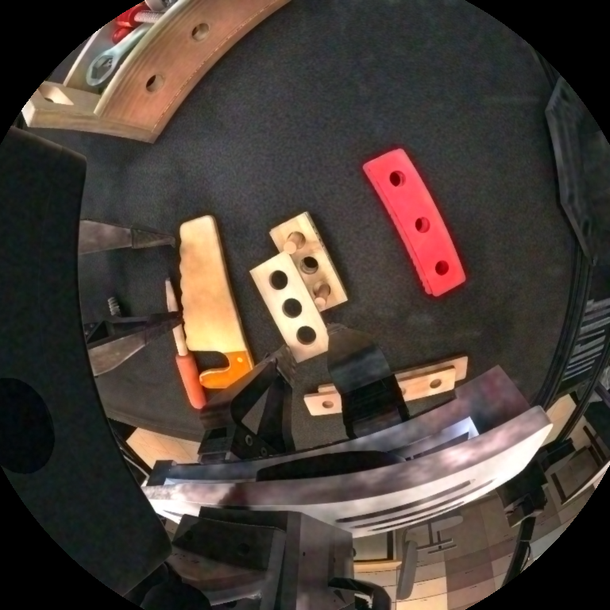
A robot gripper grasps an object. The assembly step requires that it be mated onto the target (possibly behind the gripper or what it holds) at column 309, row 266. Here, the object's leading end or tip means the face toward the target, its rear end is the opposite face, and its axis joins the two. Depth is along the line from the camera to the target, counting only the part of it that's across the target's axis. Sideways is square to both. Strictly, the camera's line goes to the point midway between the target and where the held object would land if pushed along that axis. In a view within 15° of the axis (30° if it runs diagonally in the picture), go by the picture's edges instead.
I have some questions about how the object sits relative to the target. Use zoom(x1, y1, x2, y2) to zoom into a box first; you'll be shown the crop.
zoom(170, 180, 390, 400)
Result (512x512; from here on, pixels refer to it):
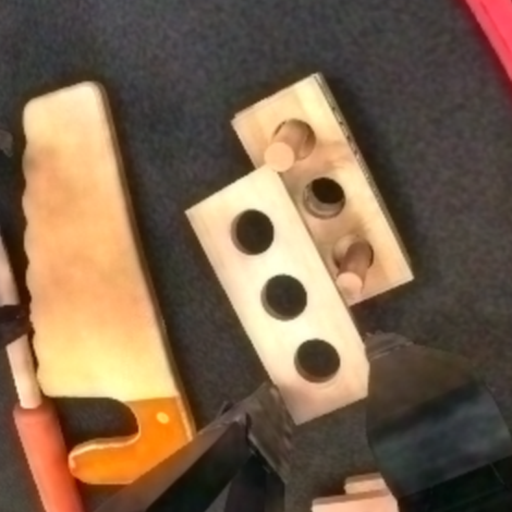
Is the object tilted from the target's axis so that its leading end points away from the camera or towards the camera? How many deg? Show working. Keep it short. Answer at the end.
If it were straight, the object would be seen about 26° from end-on
It's seen about 17° from end-on
Its rear end leans 26 - 17 = 9° towards the camera, so its leading end points away from the camera
Answer: 9° away
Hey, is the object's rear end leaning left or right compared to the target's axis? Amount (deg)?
7° left
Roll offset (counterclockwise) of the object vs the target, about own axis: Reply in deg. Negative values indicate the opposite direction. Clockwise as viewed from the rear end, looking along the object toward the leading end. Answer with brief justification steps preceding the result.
Across its leading end, its midline runs from [232, 186] to [342, 401]
Matched to the target, that would run from [235, 184] to [339, 402]
So it's rolled about 2° counterclockwise
Answer: +2
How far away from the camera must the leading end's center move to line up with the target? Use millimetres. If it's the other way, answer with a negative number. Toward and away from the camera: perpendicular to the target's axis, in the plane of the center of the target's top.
-23.6
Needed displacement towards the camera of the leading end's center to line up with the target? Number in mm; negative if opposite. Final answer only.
+23.6
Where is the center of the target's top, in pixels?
[323, 199]
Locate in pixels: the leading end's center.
[288, 295]
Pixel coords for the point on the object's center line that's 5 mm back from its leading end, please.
[284, 299]
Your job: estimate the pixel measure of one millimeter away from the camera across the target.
3.2
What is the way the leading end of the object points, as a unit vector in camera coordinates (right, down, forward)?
[0.18, -0.19, 0.97]
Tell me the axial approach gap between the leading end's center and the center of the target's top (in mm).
21.4
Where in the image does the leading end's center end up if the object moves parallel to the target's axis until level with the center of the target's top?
[300, 268]
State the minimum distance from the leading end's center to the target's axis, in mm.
23.8
